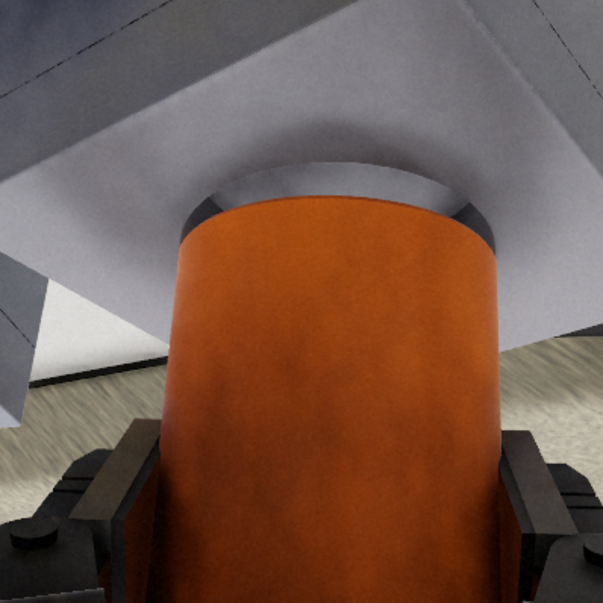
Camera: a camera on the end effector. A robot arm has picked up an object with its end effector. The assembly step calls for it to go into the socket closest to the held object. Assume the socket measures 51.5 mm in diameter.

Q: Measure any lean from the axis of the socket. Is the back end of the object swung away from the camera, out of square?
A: Yes

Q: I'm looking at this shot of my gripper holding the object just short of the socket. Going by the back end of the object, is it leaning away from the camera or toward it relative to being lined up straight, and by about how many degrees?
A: Away from the camera, 9°

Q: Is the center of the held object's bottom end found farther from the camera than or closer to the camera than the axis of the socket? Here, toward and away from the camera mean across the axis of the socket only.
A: Closer

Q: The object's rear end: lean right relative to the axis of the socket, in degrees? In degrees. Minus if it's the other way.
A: -1

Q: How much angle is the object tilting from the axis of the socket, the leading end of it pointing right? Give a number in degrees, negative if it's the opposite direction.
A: 1
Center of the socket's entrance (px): (337, 259)
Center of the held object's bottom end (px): (337, 264)
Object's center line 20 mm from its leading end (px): (333, 390)
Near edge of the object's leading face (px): (338, 193)
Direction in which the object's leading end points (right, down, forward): [0.03, -0.93, 0.38]
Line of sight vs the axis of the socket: 58 degrees
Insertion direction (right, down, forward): [0.01, -0.85, 0.52]
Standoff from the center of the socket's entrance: 8 mm
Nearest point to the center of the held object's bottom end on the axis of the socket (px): (337, 302)
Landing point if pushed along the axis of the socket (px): (338, 220)
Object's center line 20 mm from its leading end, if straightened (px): (335, 382)
